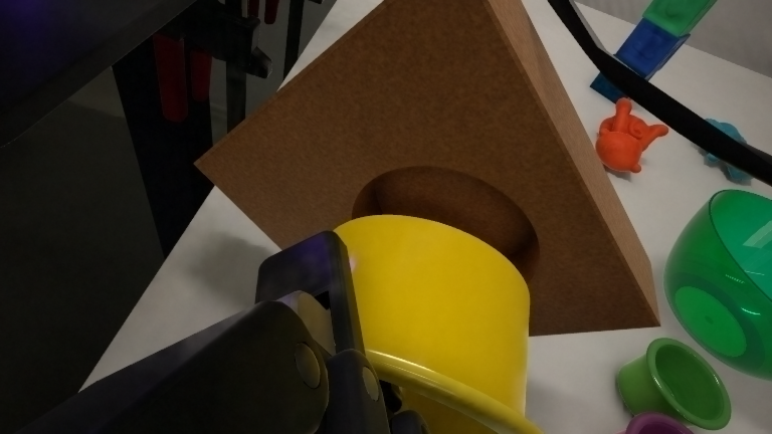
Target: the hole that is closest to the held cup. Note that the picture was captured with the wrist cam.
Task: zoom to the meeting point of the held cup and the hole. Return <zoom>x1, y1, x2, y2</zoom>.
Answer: <zoom>220, 0, 650, 430</zoom>
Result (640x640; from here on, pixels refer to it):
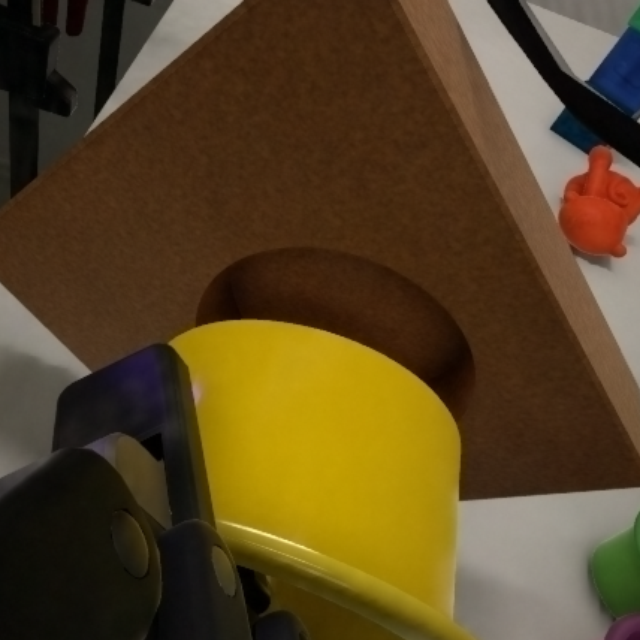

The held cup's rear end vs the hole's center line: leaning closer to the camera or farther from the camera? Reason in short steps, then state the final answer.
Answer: Leading end at [299, 414]
30 mm back along its center line: [263, 540]
If it were straight, that would be at [256, 530]
The difference has a component of 7.8 px farther from the camera
At about 2.23 px/mm, that's 7.8 / 2.23 = 3.5 mm
Its rear end leans asin(3.5 / 30) = 7° that way, so its leading end points closer to the camera
Answer: farther

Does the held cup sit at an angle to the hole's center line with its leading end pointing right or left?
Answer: left

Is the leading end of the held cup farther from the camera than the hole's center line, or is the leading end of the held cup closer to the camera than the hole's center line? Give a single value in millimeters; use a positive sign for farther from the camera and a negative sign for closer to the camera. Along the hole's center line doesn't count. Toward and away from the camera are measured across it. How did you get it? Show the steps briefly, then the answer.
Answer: Leading end at [299, 414], hole at [324, 364]
Gap along the axis ≈ 26.6 mm
Pushed straight in, it lands at [328, 337]
Its miss has a component of 27.1 px closer to the camera
Scale that way ≈ 2.56 px/mm
Offset = 27.1 / 2.56 = 10.6 mm
Answer: -10.6
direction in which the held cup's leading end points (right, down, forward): [0.30, -0.74, 0.60]
